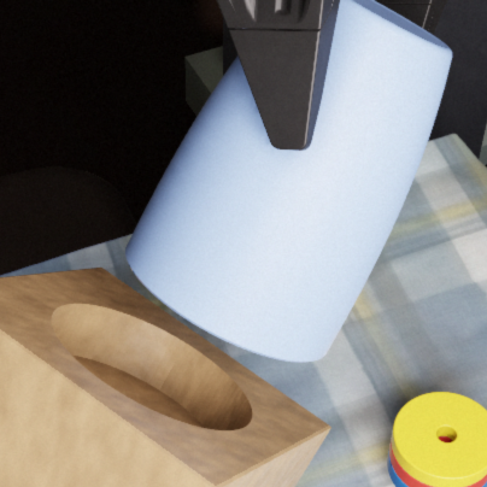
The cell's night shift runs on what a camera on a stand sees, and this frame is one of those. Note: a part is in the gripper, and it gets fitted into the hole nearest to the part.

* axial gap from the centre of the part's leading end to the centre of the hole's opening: 32.4 mm

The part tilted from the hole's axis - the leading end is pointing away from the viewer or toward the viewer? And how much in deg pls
away, 3°

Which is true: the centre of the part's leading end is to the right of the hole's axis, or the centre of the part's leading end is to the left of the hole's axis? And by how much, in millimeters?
right, 11.0 mm

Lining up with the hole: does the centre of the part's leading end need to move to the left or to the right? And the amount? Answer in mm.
left, 11.0 mm
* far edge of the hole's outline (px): [172, 334]
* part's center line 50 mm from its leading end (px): [296, 170]
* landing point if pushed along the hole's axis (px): [182, 378]
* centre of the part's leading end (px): [227, 299]
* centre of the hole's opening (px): [154, 364]
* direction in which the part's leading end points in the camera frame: [-0.46, 0.81, 0.37]

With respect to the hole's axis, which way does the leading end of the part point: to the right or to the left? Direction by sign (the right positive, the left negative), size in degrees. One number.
1

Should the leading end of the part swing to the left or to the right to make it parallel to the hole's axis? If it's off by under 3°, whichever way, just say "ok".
ok
